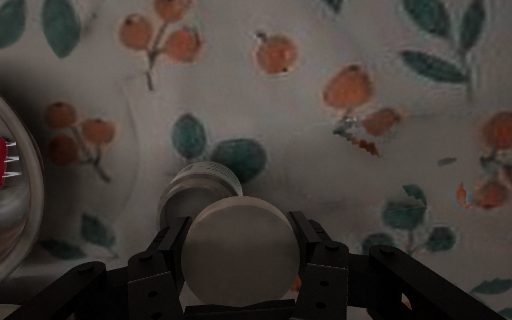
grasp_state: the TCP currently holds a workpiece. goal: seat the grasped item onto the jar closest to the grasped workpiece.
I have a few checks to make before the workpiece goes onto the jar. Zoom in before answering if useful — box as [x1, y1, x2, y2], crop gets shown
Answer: [110, 70, 360, 320]
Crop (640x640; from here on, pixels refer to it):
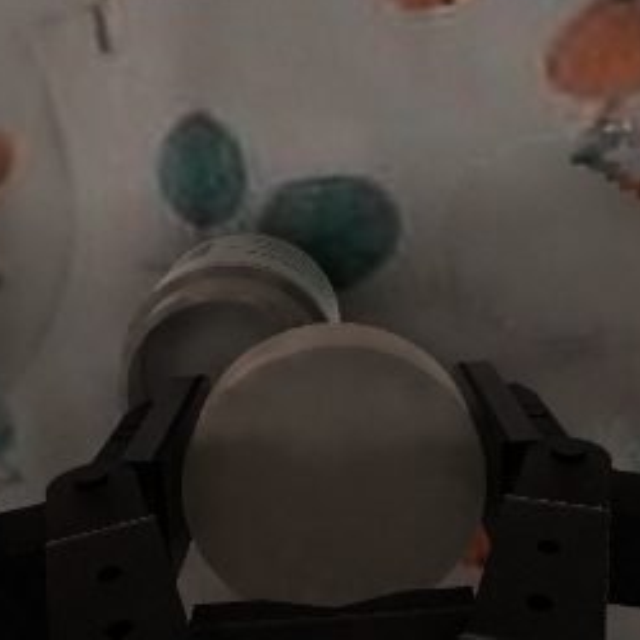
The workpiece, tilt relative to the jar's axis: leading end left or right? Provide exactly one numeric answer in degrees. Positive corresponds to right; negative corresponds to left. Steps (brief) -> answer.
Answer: Leading end at x=335, y=456
10 mm back along its center line: x=335, y=485
If it were straight, that would be at x=335, y=485
The difference has a component of 0.2 px left
At about 5.9 px/mm, that's 0.2 / 5.9 = 0.0 mm
Its rear end leans asin(0.0 / 10) = 0° that way
Answer: 0
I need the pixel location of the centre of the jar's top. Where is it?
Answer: x=224, y=392
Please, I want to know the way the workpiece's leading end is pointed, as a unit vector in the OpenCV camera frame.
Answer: [-0.05, -0.20, 0.98]
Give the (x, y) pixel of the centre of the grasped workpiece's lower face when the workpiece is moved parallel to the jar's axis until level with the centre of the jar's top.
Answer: x=334, y=410
